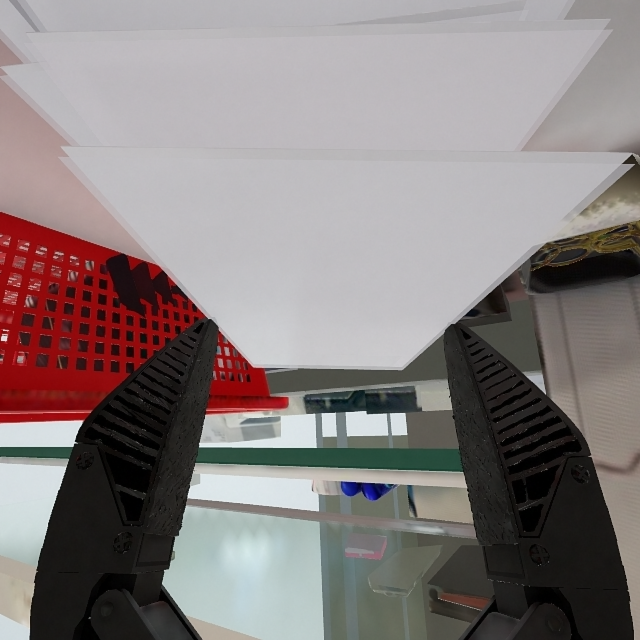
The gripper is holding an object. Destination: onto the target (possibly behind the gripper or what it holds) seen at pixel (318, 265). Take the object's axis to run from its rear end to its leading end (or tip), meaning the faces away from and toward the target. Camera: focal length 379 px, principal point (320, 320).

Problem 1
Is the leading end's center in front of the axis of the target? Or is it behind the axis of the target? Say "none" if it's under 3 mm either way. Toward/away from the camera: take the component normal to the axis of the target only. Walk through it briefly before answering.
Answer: Leading end at (331, 320), target at (318, 265)
Gap along the axis ≈ 20.1 mm
Pushed straight on, it lands at (328, 270)
Its miss has a component of 5.8 px away from the viewer
Scale that way ≈ 1.0 px/mm
Offset = 5.8 / 1.0 = 5.8 mm
Final answer: behind
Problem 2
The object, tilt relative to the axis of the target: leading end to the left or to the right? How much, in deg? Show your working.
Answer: Leading end at (331, 320)
10 mm back along its center line: (330, 346)
If it were straight, that would be at (332, 347)
The difference has a component of 1.7 px to the left
At about 2.73 px/mm, that's 1.7 / 2.73 = 0.6 mm
Its rear end leans asin(0.6 / 10) = 3° that way, so its leading end points to the right
Final answer: 3 deg right
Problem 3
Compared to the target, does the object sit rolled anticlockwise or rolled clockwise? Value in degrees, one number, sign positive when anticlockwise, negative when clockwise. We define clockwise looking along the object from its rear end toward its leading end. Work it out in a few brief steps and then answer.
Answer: Across its leading end, its midline runs from (213, 318) to (449, 322)
Matched to the target, that would run from (213, 318) to (448, 323)
So it's rolled about 1° anticlockwise
Final answer: 1
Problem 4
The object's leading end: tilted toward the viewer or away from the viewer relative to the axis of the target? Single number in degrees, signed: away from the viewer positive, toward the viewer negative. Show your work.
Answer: If it were straight, the object would be seen about 76° from end-on
It's seen about 72° from end-on
Its rear end leans 76 - 72 = 4° toward the viewer, so its leading end points away from the viewer
Final answer: 4
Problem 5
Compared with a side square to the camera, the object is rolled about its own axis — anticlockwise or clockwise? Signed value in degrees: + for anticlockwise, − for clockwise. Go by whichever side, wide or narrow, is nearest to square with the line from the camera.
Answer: -1
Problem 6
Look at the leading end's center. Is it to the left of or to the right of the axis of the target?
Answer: right
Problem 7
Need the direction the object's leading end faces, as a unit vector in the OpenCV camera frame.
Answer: [0.02, -0.95, 0.30]
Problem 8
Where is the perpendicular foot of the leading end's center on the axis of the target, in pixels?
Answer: (321, 317)
